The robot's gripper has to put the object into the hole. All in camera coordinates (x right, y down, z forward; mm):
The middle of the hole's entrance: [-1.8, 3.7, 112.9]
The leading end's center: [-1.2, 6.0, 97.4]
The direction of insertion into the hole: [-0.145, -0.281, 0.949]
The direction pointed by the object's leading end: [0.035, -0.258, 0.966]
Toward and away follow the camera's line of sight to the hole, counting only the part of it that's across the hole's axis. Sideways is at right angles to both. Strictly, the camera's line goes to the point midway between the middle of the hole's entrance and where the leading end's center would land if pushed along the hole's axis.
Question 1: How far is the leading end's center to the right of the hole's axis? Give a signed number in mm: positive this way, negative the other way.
-0.7
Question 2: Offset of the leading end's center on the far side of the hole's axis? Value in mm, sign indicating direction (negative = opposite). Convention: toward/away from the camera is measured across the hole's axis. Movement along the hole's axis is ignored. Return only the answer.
-2.7
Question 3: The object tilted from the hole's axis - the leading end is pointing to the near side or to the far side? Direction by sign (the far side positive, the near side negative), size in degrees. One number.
5
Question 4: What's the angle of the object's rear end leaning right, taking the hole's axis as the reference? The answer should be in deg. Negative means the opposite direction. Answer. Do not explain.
-9
